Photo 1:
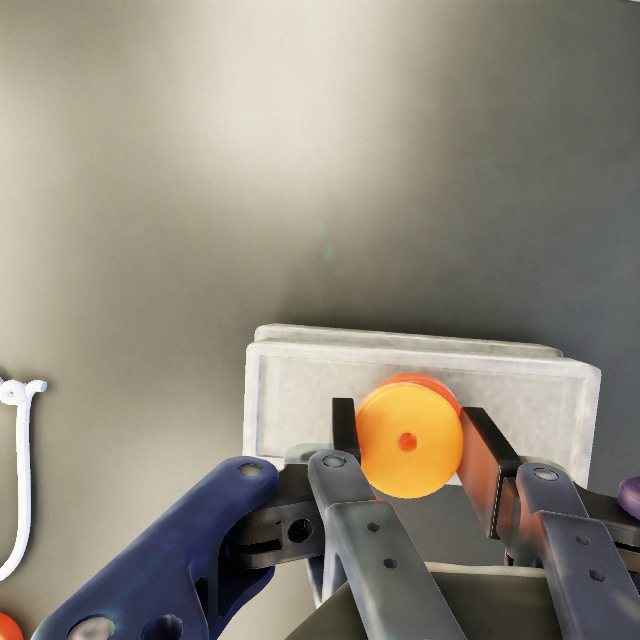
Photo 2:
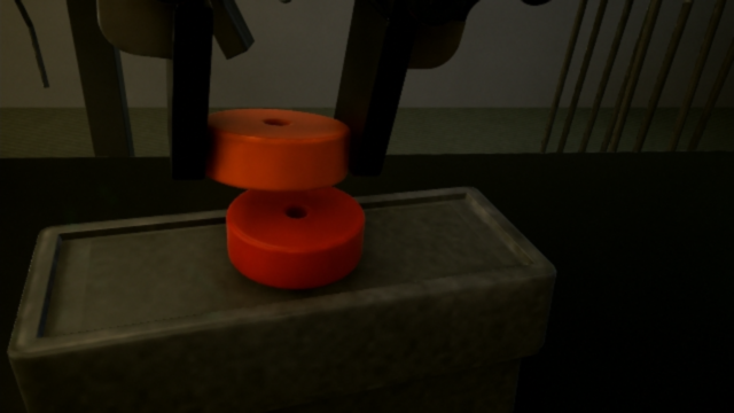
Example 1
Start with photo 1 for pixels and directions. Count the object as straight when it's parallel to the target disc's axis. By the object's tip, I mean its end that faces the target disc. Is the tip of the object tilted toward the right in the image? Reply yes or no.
no
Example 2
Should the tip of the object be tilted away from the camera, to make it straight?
No
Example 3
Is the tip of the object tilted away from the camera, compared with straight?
Yes
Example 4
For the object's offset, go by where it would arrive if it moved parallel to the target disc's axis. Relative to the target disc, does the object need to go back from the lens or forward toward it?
Back from the lens, 2.4 mm.
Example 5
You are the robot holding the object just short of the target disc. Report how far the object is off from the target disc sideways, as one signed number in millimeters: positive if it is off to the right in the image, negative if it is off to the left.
-4.5 mm
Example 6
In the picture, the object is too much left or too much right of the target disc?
Too much left
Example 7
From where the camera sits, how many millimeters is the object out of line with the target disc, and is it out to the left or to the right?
4.5 mm, to the left
